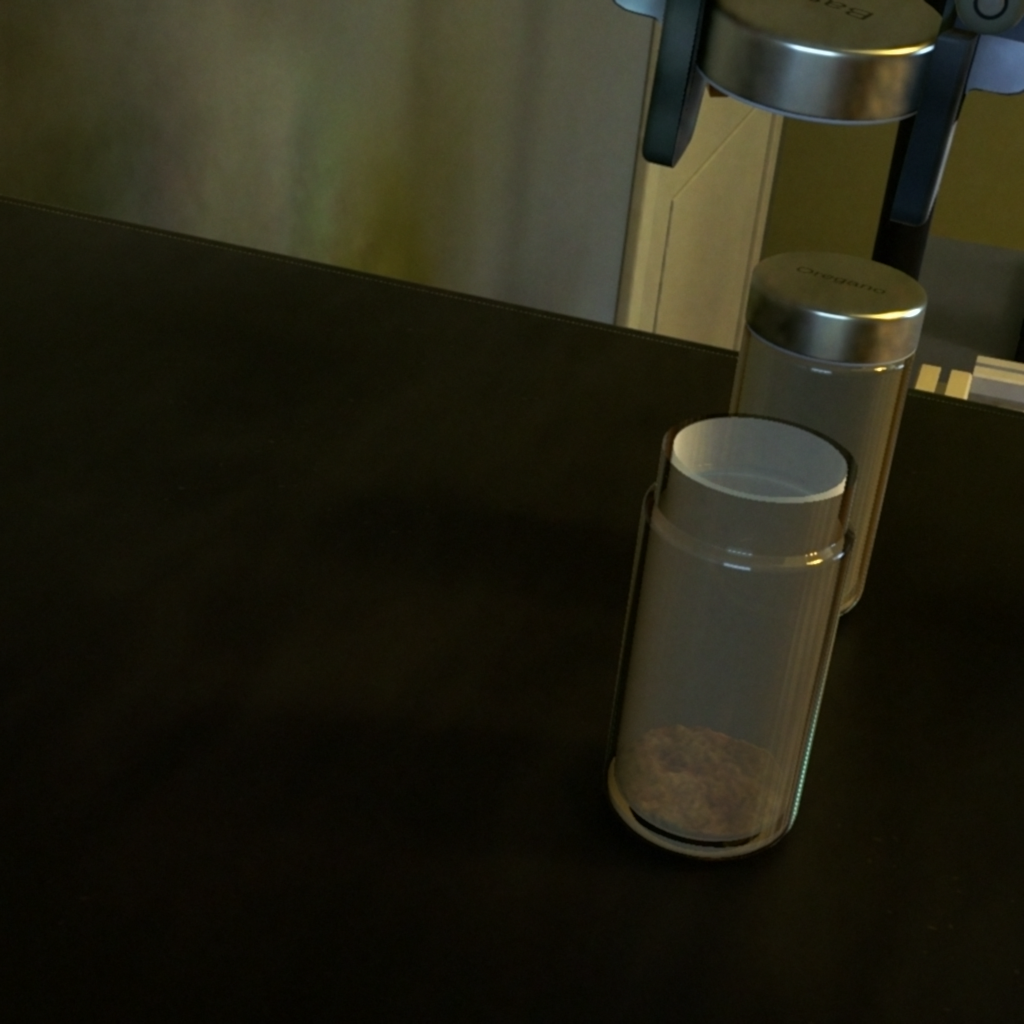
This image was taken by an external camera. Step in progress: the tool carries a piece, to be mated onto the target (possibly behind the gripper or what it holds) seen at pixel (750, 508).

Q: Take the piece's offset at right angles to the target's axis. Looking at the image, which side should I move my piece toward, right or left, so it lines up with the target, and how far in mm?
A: Right, 3.1 mm
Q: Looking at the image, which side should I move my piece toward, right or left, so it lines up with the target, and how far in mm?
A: Right, 3.1 mm
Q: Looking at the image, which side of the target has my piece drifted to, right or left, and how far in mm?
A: Left, 3.1 mm
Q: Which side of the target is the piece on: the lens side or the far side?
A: the far side
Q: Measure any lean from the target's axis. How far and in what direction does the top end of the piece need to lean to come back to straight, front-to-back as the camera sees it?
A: 6° away from the camera
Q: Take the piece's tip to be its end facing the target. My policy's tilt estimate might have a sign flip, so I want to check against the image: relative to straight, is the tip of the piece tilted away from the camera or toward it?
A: The tip is tilted away from the camera.
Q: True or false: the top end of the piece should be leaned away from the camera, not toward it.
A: True
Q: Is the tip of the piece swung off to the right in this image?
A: No.
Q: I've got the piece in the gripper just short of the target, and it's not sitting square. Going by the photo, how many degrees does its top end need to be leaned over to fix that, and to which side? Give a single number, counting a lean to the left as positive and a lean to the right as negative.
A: 2°
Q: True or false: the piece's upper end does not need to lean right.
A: true
